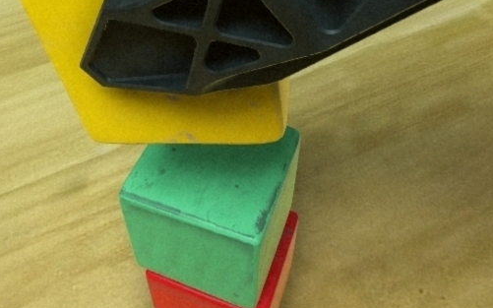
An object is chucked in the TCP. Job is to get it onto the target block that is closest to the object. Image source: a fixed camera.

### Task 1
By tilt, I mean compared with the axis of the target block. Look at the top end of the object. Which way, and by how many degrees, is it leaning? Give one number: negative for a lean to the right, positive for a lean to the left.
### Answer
+8.3°
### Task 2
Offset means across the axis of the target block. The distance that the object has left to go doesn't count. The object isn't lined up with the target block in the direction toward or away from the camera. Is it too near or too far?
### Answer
Too near
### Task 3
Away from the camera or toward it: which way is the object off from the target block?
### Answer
toward
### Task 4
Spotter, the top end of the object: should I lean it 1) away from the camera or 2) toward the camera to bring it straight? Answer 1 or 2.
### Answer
2
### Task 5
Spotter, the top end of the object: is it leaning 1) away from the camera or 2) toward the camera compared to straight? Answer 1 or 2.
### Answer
1
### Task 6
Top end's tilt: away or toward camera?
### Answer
away
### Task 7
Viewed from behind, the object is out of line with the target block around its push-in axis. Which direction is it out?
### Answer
Counterclockwise
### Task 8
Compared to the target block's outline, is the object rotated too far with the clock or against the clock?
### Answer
against
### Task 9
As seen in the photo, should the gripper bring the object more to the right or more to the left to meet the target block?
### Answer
It should bring it more to the right.
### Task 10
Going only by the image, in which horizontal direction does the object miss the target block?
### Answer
Leftward
